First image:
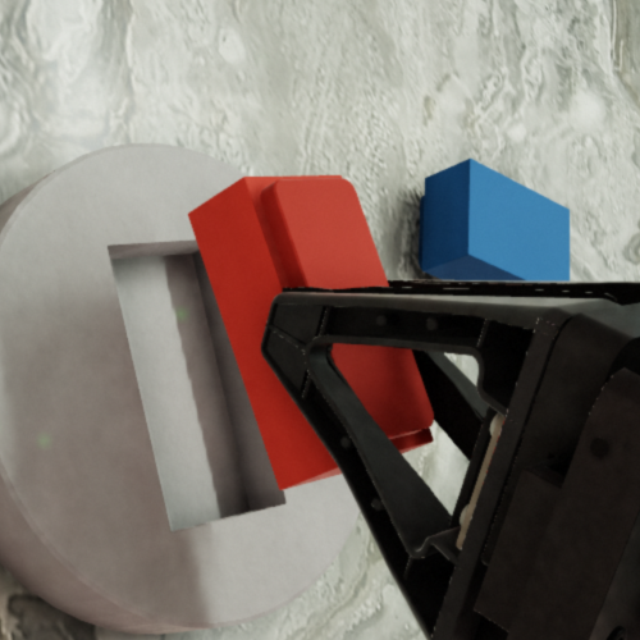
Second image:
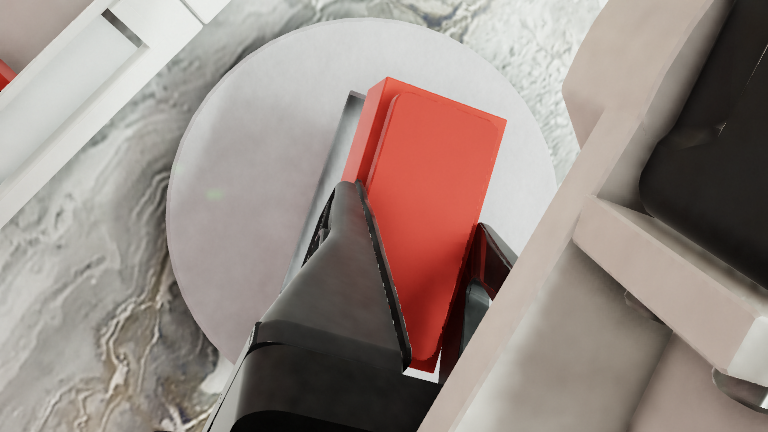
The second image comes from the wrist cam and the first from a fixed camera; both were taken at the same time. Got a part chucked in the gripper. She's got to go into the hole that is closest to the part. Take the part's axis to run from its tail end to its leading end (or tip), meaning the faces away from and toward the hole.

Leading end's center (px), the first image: (282, 342)
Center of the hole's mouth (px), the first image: (199, 378)
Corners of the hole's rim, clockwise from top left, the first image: (106, 245), (225, 237), (286, 503), (171, 532)
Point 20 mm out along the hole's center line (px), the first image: (251, 361)
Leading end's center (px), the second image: (390, 224)
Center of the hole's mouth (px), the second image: (369, 219)
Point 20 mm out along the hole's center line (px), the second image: (378, 226)
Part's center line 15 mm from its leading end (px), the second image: (405, 225)
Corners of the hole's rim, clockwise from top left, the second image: (350, 89), (463, 131), (388, 344), (274, 308)
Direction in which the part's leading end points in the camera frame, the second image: [-0.24, -0.01, 0.97]
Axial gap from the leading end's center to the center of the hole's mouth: 30.6 mm
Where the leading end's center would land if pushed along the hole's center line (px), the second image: (374, 214)
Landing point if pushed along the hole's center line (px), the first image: (201, 370)
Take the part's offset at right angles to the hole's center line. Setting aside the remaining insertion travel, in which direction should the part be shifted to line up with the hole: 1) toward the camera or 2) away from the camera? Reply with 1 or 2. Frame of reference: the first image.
1
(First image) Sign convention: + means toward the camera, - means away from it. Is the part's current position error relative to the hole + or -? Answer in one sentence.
The error is -.
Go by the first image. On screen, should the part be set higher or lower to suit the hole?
lower
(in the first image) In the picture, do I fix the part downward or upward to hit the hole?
Fix it downward in the picture.
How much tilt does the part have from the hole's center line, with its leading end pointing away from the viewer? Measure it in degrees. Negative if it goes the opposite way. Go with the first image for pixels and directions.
-4.9
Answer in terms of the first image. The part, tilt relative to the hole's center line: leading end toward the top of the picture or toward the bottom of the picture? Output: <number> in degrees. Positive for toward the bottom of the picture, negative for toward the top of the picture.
6.0
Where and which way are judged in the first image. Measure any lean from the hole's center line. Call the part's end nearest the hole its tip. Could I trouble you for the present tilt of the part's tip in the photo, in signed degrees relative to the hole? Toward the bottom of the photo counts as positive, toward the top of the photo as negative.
+6.0°
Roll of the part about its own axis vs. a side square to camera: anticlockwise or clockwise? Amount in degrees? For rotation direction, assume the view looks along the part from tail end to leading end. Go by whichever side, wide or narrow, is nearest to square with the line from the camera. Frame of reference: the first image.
12.5° clockwise
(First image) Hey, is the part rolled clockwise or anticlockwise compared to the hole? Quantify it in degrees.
1.4° anticlockwise
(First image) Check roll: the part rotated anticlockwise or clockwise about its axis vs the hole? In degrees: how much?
1.4° anticlockwise
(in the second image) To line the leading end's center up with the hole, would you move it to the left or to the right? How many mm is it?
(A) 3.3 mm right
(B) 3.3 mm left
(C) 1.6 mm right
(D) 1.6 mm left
D
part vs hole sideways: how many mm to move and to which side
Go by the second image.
1.6 mm, left
